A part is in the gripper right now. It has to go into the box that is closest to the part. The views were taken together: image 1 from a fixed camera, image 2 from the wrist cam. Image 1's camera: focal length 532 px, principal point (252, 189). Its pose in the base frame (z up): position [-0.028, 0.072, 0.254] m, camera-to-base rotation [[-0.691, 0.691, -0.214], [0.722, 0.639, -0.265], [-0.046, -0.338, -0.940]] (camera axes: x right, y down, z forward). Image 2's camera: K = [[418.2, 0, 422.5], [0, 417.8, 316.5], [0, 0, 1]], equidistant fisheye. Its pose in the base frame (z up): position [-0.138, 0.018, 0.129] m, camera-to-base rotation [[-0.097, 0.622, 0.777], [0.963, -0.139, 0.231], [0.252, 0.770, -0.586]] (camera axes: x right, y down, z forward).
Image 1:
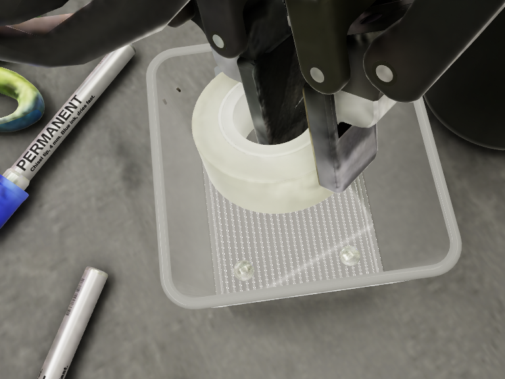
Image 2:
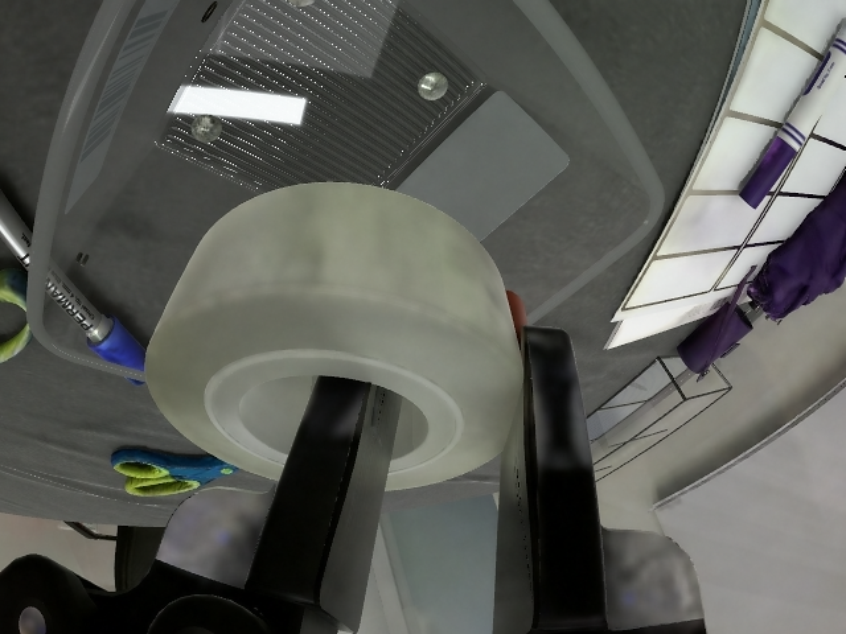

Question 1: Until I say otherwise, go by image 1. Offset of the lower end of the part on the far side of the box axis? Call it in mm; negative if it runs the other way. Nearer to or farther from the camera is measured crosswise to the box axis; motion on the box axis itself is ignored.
-2.9

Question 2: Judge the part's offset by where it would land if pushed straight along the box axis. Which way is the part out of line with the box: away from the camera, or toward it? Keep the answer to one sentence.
It is out of line toward the camera.

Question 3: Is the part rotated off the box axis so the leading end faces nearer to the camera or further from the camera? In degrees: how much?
12 degrees nearer

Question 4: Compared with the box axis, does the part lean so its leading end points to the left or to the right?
right

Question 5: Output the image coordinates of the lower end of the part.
(283, 148)

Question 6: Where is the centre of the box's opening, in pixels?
(292, 151)

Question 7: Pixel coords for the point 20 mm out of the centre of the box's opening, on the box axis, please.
(294, 126)

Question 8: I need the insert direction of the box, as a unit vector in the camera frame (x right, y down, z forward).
[0.05, 0.34, 0.94]

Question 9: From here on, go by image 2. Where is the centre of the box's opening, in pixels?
(345, 267)

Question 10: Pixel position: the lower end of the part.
(350, 323)

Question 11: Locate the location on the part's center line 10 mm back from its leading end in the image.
(345, 374)

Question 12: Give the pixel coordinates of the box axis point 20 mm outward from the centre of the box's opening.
(366, 369)

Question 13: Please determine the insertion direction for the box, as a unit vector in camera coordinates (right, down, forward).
[-0.25, -0.77, 0.59]

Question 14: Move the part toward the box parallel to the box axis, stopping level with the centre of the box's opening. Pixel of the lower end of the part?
(343, 285)

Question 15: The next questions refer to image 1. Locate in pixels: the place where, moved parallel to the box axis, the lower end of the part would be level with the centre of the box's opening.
(283, 158)
